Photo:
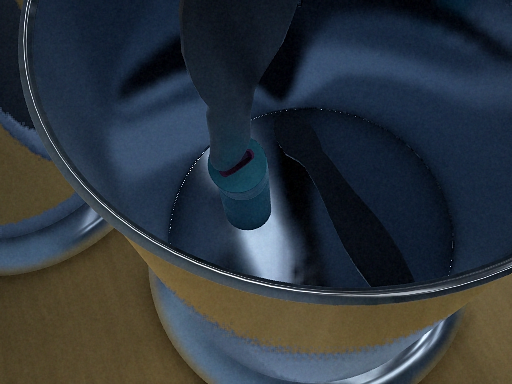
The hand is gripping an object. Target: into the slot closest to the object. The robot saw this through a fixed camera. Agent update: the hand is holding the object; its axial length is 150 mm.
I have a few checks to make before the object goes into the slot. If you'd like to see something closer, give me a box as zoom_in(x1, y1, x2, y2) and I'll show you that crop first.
zoom_in(180, 100, 280, 200)
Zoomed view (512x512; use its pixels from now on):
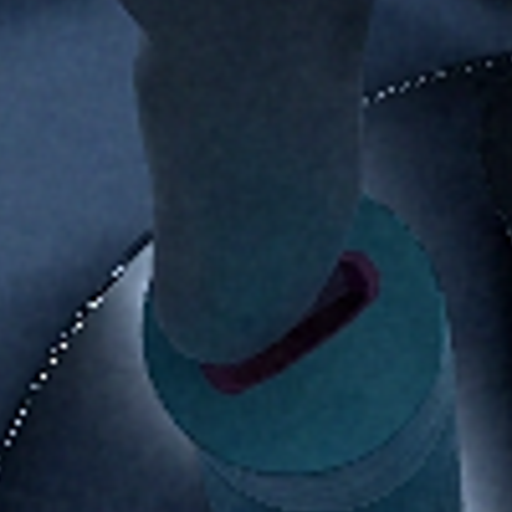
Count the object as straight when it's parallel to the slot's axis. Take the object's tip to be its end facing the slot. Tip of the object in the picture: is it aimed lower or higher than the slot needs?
higher
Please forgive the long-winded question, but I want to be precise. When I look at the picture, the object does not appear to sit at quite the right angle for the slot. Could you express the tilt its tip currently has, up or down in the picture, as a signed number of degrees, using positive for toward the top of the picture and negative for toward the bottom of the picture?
+3°
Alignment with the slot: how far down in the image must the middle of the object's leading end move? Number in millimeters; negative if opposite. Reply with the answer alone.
-0.7
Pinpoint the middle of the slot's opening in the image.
[292, 324]
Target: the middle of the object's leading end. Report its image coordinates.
[259, 329]
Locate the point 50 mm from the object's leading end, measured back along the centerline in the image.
[263, 199]
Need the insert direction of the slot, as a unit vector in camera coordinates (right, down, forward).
[0.05, 0.13, 0.99]
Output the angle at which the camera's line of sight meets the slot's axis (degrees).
12°
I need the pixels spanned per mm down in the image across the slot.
14.6
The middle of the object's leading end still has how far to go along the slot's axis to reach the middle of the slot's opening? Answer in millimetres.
Unclear from nearly end-on: about 0 to 10 mm. A look from the side would settle it.
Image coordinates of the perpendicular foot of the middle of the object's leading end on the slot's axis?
[289, 319]
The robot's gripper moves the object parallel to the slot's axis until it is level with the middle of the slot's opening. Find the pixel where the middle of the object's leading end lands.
[262, 334]
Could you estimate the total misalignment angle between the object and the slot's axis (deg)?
7°
